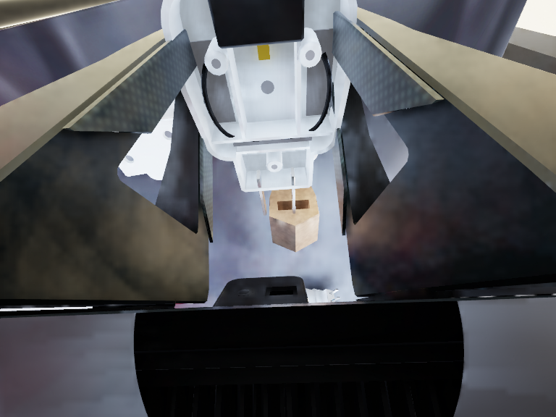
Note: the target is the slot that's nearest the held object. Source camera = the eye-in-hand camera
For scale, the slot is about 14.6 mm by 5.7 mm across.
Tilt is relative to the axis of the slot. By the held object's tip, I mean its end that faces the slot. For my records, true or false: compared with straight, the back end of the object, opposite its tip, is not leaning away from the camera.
True
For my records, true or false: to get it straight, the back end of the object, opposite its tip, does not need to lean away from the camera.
False
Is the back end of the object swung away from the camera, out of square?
No
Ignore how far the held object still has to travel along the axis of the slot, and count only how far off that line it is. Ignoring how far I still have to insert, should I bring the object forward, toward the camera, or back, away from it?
I should bring it back.
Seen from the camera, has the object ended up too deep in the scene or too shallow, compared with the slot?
Too shallow
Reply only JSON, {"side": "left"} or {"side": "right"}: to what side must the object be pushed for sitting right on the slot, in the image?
{"side": "right"}
